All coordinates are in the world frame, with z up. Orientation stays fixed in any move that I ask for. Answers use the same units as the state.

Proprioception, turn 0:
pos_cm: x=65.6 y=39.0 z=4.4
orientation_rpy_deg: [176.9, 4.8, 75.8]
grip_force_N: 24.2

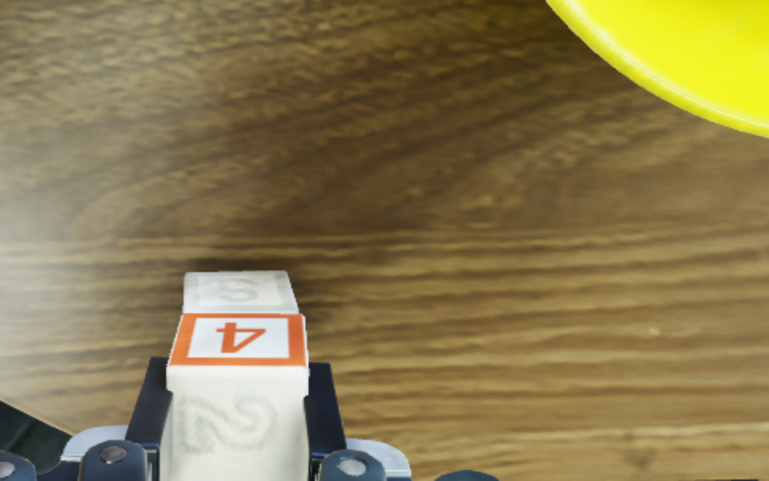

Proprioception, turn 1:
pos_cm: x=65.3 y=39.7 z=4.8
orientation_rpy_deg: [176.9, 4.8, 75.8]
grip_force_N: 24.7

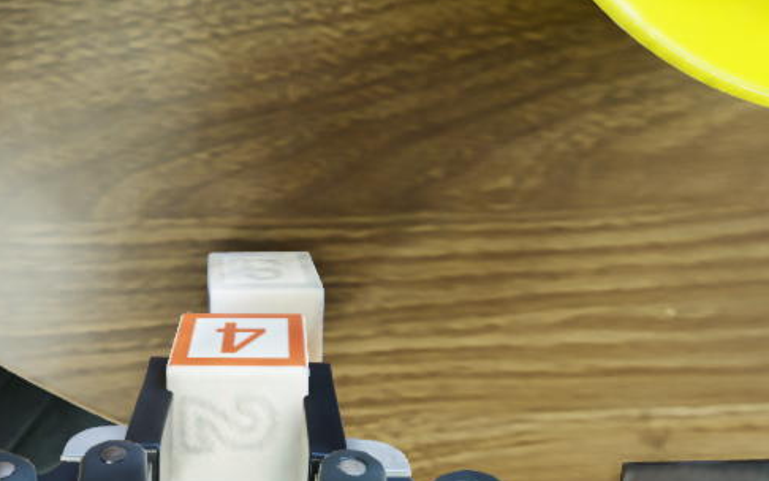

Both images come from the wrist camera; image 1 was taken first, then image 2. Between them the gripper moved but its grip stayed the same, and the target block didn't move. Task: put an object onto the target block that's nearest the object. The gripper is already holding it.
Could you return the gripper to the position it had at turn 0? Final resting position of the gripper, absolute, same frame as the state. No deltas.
x=65.6 y=39.0 z=4.4
